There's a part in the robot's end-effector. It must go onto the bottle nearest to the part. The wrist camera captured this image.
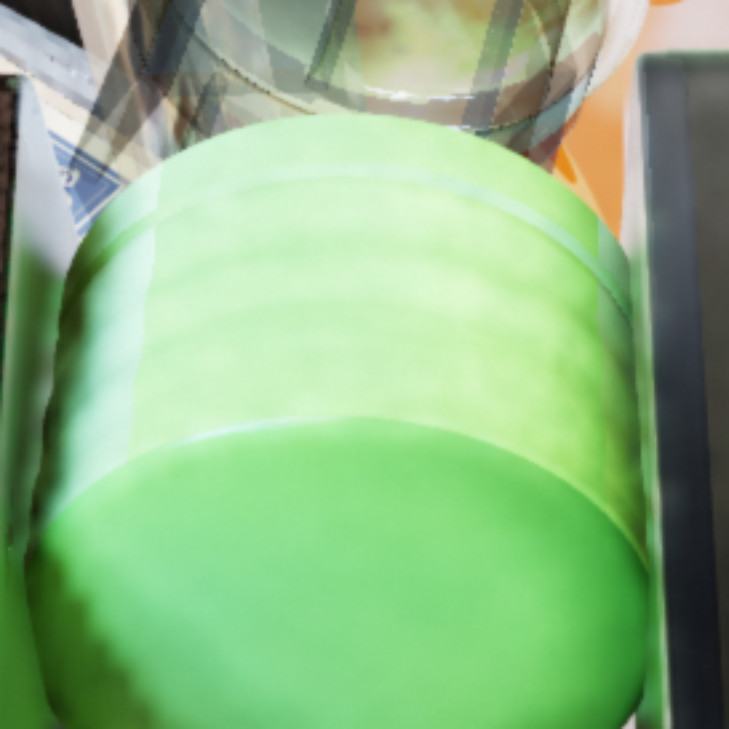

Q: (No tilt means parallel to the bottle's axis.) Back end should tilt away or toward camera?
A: away

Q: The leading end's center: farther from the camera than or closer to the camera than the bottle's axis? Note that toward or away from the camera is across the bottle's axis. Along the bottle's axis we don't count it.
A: Farther

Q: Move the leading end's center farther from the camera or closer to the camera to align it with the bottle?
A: Closer

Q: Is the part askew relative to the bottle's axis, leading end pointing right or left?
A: Left

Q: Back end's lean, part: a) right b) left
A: a
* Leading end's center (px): (354, 336)
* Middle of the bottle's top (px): (296, 228)
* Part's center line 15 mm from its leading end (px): (341, 596)
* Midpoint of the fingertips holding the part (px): (346, 190)
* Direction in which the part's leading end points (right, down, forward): [0.00, -0.67, 0.74]
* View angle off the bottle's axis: 50.4°
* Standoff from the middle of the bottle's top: 2.9 mm
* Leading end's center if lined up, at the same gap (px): (280, 277)
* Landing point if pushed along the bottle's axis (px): (369, 287)
